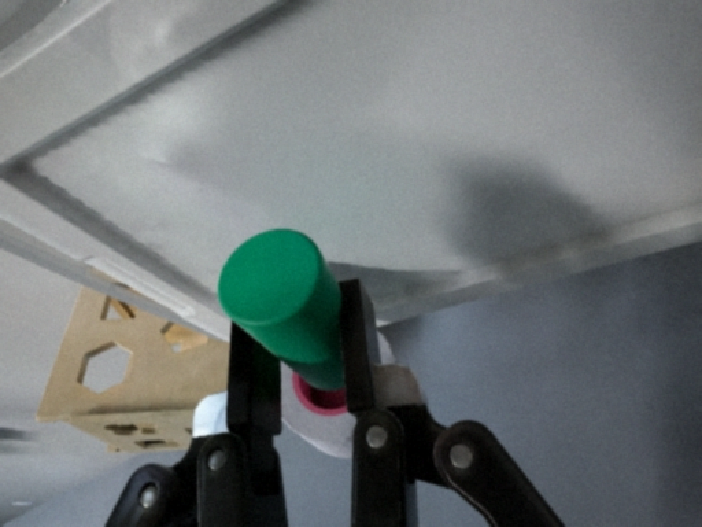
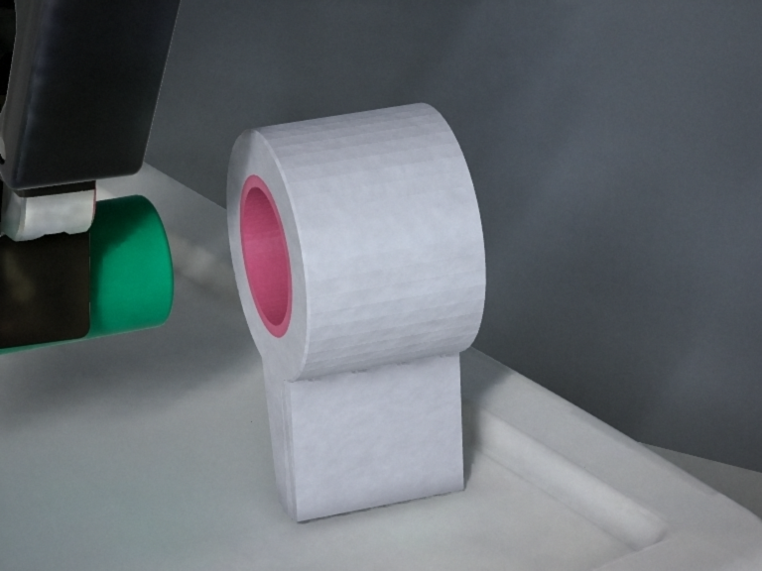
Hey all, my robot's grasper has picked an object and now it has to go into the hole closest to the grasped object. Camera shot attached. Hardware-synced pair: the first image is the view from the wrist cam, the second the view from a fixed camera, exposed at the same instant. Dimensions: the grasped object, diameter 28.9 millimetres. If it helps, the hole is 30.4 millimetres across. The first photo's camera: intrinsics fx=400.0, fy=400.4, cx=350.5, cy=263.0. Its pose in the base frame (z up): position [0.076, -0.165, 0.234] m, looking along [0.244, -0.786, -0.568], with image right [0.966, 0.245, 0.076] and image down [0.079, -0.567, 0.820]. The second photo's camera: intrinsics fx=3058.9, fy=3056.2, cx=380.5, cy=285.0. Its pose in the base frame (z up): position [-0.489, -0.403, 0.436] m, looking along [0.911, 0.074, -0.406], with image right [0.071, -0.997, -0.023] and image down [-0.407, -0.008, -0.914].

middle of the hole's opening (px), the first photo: (332,372)
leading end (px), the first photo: (333,353)
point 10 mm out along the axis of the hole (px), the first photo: (326,364)
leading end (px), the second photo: (152,259)
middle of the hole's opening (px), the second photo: (265,256)
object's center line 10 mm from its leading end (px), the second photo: (108,267)
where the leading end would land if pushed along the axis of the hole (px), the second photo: (256,242)
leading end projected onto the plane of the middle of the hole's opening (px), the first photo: (345,373)
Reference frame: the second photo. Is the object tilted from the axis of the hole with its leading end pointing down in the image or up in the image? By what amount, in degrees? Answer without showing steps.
0°
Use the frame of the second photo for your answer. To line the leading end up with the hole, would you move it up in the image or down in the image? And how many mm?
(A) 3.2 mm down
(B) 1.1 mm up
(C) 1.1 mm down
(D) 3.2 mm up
A
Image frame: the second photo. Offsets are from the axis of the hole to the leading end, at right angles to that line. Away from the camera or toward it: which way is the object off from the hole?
away
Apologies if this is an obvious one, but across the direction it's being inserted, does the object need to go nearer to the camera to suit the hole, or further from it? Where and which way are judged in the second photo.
nearer
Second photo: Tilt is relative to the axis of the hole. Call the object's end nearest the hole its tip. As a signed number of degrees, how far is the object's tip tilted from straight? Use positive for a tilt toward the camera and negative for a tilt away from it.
-4°
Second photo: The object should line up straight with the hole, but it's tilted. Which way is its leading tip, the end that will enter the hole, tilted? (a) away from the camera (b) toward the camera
a
